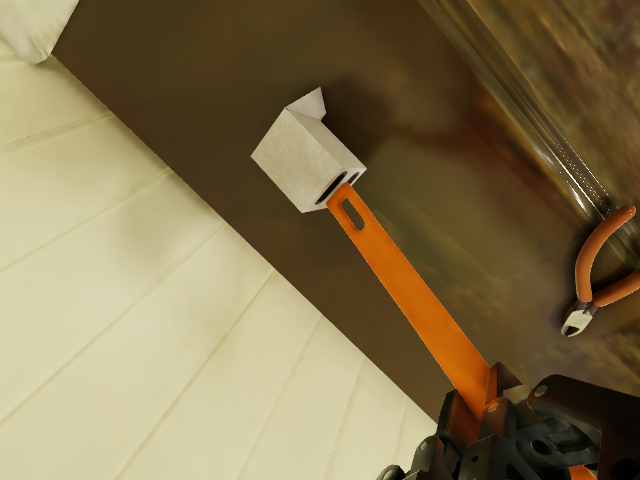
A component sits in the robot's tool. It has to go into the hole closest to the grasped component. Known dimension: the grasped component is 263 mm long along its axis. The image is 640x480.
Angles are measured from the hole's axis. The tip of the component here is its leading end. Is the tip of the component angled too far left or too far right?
Too far right
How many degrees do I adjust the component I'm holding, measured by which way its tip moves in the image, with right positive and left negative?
-5.7°
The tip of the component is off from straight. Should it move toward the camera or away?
toward
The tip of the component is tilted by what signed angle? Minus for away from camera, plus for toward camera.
-18.4°
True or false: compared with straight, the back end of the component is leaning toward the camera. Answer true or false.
true
